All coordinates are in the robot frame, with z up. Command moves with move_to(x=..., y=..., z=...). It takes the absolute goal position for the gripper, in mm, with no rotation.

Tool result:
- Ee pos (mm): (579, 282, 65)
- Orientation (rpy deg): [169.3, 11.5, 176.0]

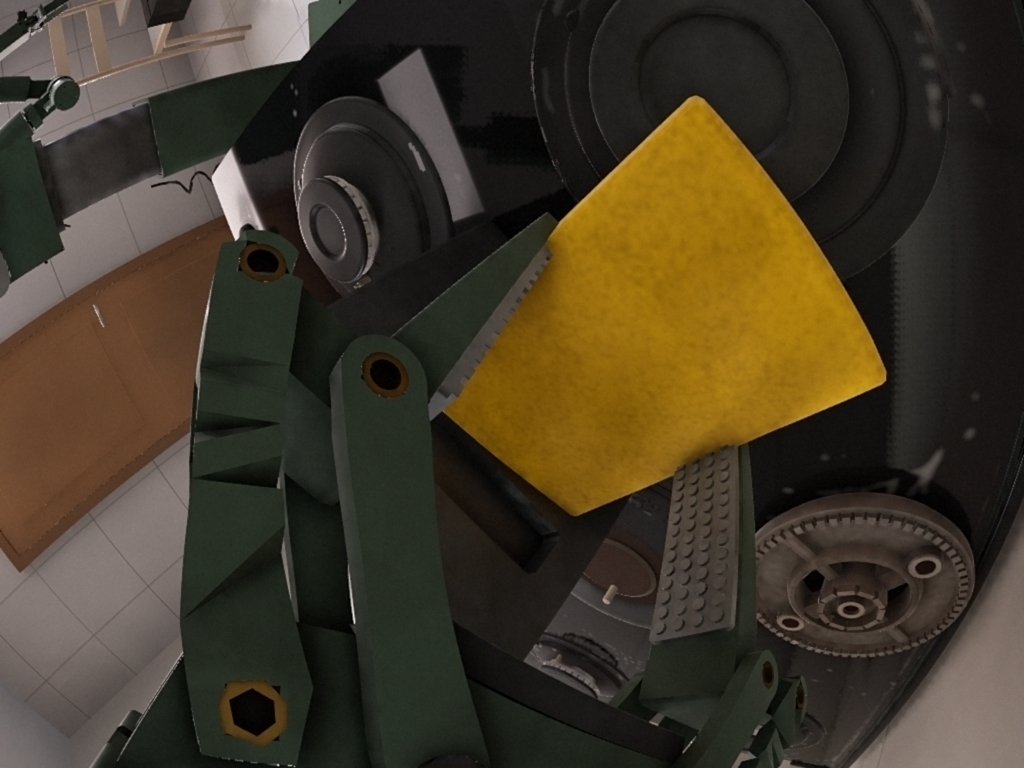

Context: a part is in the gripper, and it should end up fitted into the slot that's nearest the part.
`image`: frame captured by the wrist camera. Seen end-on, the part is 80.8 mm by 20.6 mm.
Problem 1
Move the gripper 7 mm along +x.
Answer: move_to(x=586, y=282, z=65)
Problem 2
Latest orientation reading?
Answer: [169.3, 11.5, 176.0]
